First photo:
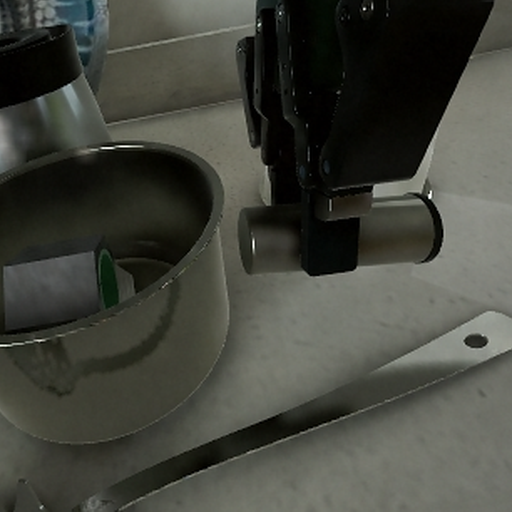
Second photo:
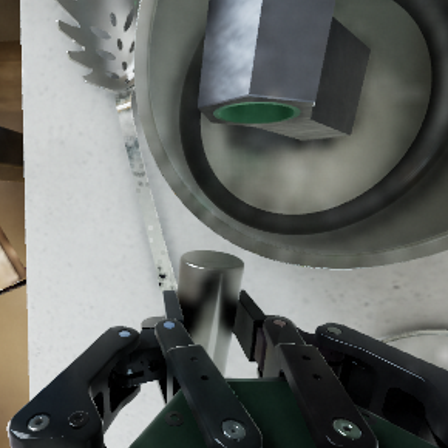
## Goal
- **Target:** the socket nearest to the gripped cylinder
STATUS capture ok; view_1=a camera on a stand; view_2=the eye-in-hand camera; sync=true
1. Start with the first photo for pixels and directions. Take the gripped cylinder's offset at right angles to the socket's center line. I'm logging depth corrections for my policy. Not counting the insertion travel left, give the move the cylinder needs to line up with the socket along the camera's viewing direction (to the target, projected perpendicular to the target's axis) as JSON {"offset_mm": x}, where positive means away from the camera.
{"offset_mm": 24.0}
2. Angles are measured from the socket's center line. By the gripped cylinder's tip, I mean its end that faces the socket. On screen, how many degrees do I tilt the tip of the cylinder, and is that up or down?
5°, down
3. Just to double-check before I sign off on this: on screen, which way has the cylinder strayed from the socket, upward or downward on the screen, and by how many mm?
Upward, 10.6 mm
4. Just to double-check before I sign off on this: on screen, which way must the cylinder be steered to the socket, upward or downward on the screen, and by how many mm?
Downward, 10.6 mm
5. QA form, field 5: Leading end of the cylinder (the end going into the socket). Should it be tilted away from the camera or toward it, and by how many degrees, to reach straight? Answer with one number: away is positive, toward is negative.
4°
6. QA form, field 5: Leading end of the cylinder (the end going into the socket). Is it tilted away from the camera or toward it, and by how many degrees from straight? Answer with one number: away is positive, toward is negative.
-4°
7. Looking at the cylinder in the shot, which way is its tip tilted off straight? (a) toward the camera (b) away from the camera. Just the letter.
a
